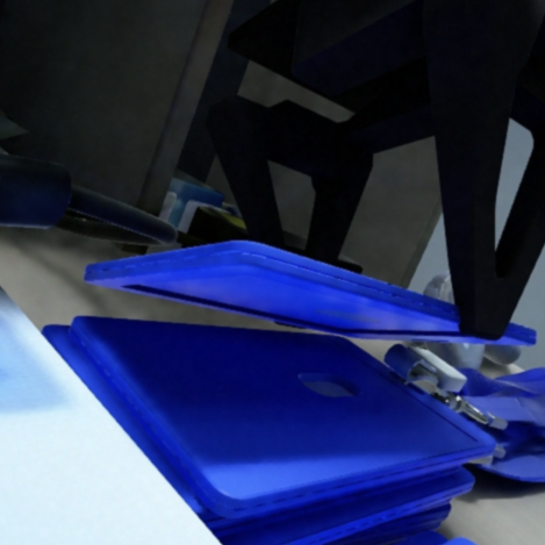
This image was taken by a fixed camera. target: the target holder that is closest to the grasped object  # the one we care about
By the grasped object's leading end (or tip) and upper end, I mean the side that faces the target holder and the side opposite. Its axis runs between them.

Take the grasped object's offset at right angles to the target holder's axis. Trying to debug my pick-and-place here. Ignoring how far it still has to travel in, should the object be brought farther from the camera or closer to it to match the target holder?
Closer

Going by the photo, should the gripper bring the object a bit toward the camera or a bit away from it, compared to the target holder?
A bit toward the camera, 3 mm.

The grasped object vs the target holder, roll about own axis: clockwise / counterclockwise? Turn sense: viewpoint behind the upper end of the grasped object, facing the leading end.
clockwise

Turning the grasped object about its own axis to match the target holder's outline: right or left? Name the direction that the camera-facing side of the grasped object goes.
right

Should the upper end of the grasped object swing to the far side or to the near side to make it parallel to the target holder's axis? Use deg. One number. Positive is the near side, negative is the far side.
20

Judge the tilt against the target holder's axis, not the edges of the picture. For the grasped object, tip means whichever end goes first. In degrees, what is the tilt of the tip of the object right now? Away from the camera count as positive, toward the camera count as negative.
-20°

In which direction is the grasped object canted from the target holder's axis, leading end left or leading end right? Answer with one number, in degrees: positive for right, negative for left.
17

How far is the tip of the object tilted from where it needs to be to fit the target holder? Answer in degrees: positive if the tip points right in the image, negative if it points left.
+17°

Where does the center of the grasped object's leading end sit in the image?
(323, 316)

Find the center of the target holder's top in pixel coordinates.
(308, 385)

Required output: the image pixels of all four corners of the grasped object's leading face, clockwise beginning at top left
(77, 281), (241, 263), (541, 346), (358, 339)

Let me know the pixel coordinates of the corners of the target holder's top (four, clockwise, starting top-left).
(65, 312), (342, 334), (504, 443), (228, 505)

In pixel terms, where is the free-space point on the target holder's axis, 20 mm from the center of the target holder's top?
(337, 319)

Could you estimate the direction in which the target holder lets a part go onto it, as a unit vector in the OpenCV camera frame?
[-0.37, 0.91, 0.20]

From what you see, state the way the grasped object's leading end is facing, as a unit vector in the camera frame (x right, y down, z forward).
[-0.12, 0.98, -0.17]

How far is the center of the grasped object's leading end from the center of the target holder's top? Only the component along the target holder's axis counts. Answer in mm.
19 mm

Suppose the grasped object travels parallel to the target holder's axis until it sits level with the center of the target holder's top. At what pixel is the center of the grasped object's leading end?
(297, 375)
